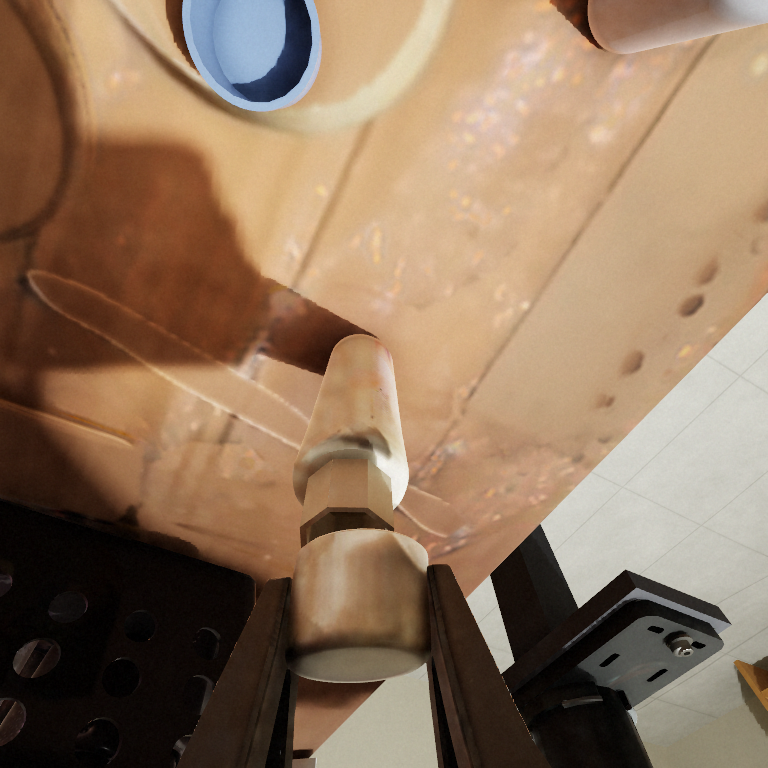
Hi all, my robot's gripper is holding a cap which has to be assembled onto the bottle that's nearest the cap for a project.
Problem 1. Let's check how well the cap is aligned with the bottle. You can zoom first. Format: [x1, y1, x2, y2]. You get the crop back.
[220, 440, 490, 710]
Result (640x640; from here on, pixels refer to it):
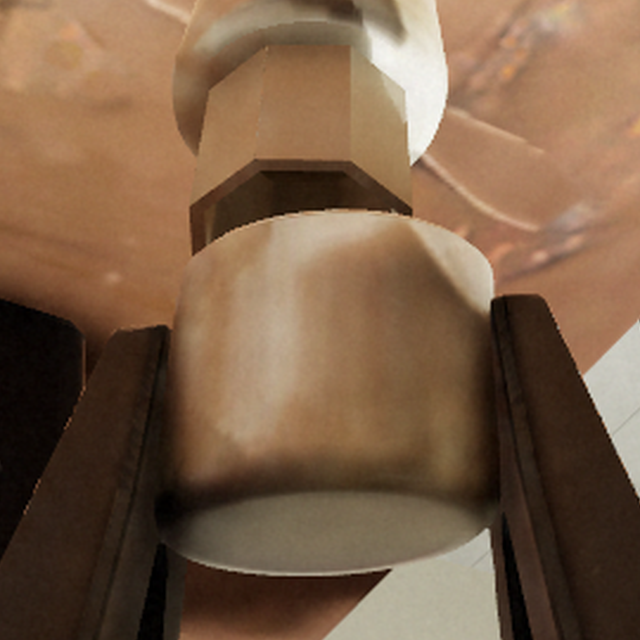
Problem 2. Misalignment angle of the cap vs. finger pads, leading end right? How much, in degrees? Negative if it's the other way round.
+3
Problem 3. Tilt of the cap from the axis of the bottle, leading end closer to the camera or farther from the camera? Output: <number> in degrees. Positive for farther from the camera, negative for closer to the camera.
-16
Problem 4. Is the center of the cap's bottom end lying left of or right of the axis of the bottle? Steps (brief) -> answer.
Leading end at (336, 275), bottle at (300, 239)
Gap along the axis ≈ 6.3 mm
Pushed straight on, it lands at (337, 220)
Its miss has a component of 36.5 px right
Scale that way ≈ 10.52 px/mm
Offset = 36.5 / 10.52 = 3.5 mm
Final answer: right
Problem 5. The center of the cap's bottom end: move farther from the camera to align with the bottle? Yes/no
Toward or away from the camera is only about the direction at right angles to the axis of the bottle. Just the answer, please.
yes
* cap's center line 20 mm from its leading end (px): (329, 535)
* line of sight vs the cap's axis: 67°
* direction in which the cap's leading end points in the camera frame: [-0.01, -0.71, 0.71]
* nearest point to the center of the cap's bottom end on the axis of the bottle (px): (297, 295)
